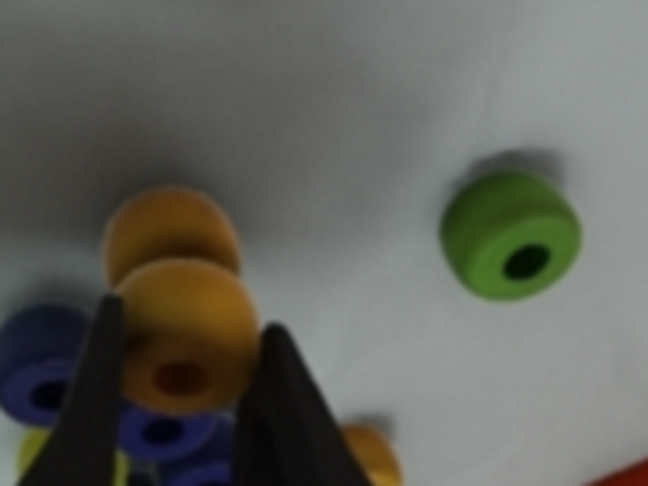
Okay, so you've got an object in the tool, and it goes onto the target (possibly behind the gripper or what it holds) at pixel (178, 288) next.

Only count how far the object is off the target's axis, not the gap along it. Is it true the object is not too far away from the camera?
Yes
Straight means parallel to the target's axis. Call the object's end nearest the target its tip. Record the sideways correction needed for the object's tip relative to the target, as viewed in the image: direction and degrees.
Left, 11°
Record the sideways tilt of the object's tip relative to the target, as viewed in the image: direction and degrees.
Right, 11°
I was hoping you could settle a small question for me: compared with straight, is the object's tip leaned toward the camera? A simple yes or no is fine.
Yes
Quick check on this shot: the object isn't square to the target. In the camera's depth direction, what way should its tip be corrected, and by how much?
Away from the camera, 4°
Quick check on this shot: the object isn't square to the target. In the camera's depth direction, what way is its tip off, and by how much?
Toward the camera, 4°
